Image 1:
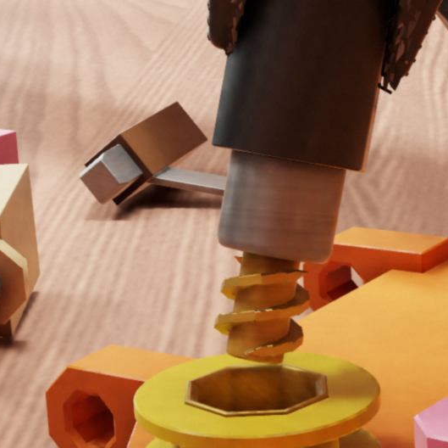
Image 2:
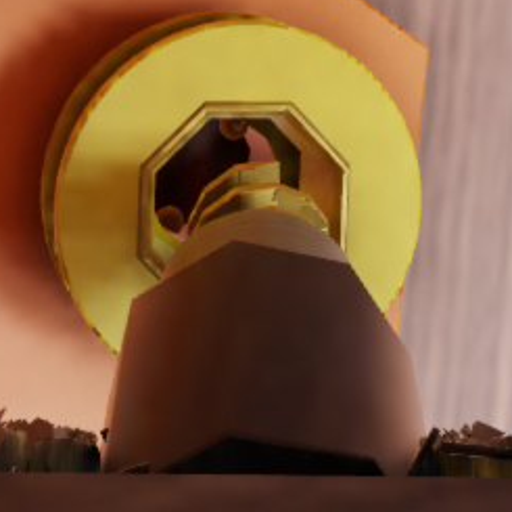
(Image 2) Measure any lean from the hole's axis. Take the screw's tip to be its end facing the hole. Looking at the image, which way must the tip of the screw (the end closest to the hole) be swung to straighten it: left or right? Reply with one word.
left
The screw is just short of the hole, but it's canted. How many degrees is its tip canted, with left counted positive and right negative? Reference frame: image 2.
-14°
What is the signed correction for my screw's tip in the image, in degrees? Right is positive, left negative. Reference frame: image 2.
-14°
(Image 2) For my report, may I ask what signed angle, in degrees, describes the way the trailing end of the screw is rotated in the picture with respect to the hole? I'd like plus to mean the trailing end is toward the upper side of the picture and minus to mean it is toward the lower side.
-12°
